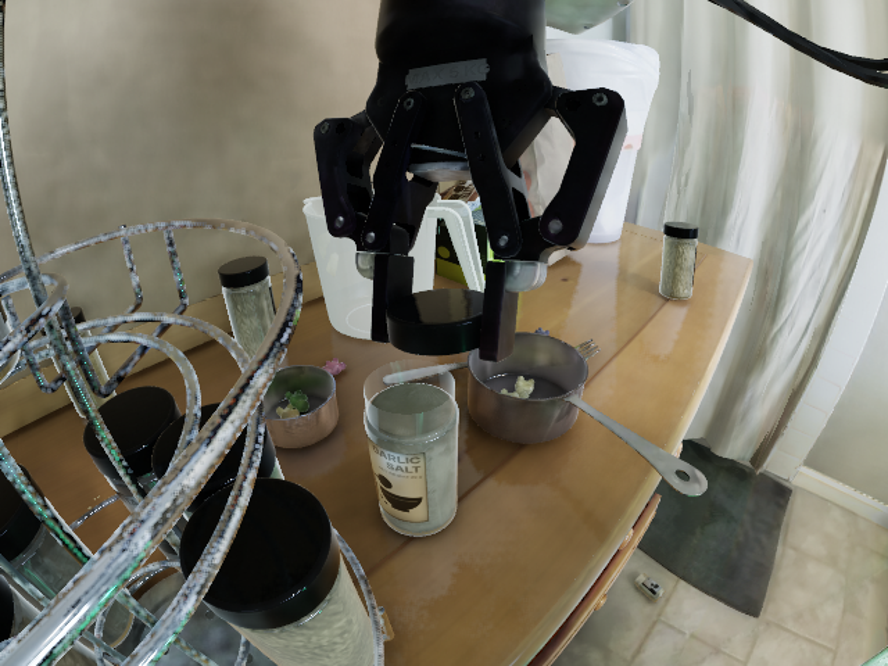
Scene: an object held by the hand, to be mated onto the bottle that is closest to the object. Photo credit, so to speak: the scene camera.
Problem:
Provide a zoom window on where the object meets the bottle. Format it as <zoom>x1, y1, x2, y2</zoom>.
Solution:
<zoom>320, 250, 550, 480</zoom>
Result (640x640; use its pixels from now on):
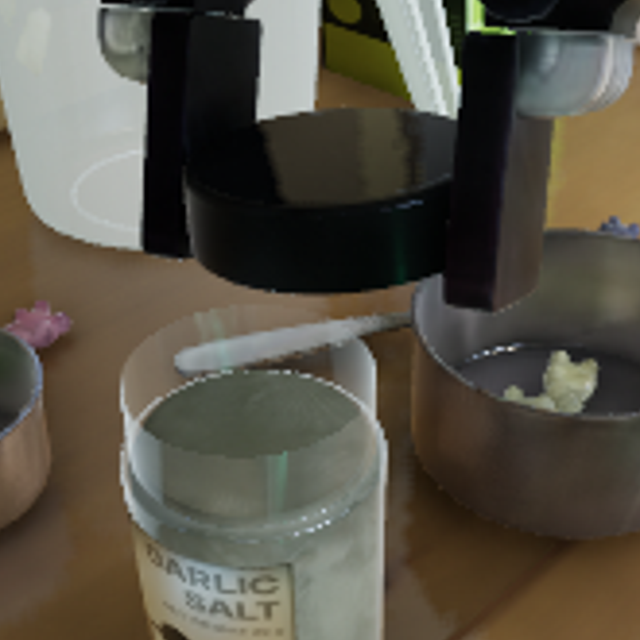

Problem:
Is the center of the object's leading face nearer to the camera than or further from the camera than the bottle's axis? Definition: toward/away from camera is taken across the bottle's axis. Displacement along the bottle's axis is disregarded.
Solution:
Further

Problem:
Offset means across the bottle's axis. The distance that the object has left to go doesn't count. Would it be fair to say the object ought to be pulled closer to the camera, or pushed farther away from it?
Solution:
pulled

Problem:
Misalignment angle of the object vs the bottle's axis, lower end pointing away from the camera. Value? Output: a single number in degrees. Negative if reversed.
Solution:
-7

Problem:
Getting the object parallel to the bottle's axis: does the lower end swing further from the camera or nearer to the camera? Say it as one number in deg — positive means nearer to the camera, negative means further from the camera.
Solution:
-7

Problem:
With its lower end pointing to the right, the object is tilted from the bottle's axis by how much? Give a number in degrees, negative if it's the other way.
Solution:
3
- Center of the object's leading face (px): (342, 228)
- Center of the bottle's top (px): (252, 437)
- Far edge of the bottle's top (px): (253, 369)
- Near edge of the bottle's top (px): (252, 517)
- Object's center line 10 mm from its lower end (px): (336, 166)
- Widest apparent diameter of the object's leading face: 303 px
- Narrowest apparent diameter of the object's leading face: 119 px
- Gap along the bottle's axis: 36.0 mm
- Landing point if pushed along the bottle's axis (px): (344, 417)
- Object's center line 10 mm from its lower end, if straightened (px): (341, 169)
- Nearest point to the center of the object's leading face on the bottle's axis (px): (239, 247)
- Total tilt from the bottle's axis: 7°
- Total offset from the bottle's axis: 15.8 mm
